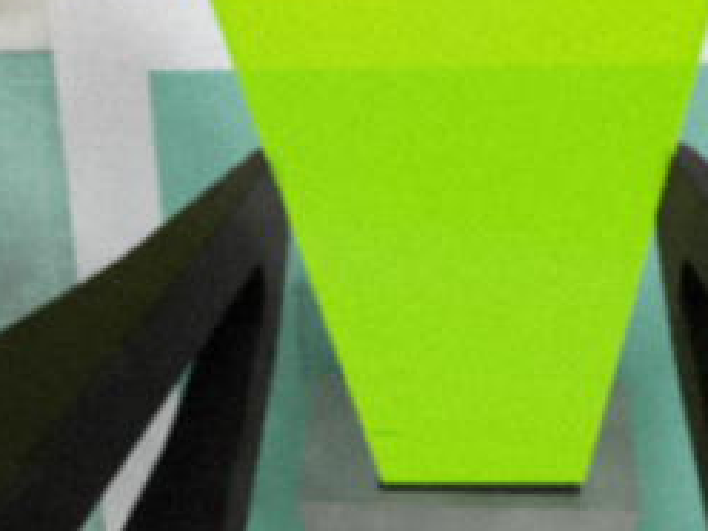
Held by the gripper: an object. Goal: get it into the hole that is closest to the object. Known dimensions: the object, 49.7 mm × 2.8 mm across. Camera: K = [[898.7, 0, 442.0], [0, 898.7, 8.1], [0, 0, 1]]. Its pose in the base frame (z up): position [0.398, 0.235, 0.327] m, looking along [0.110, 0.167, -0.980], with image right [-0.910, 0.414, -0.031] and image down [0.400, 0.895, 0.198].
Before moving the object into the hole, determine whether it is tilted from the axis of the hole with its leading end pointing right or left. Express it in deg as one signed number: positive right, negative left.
1

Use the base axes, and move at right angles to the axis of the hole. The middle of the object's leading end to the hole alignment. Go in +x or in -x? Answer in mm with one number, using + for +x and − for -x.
1.1

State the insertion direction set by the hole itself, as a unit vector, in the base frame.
[0.34, 0.79, -0.51]

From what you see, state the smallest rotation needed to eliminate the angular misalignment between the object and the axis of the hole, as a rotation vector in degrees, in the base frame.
[6, -3, -1]

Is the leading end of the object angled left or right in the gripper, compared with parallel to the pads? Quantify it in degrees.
0°

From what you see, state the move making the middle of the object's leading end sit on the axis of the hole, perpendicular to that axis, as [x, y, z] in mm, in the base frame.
[1.1, -0.2, 0.5]

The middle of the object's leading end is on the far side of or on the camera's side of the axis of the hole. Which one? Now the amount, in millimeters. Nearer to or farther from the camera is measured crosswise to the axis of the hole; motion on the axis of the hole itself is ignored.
Far side, 0.6 mm

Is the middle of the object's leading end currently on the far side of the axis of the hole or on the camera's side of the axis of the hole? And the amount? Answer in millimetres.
Far side, 0.6 mm

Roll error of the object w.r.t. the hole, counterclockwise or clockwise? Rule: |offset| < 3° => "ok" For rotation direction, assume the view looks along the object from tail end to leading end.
ok

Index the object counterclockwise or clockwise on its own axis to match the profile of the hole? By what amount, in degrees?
Clockwise, 1°

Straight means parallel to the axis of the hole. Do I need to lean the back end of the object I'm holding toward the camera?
No.

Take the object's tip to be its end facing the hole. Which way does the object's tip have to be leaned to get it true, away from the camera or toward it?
Toward
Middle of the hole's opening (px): [478, 485]
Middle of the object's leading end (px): [482, 477]
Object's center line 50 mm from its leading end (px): [479, 412]
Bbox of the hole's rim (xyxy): [377, 475, 580, 495]
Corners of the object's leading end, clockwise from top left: [384, 471], [581, 471], [582, 483], [384, 483]
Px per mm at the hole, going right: 4.0
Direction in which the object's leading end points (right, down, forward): [0.05, 0.66, 0.75]
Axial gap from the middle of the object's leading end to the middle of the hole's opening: 3.4 mm
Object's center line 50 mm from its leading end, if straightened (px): [483, 384]
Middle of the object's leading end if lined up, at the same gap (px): [478, 480]
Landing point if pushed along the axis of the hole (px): [482, 482]
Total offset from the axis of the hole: 1.2 mm
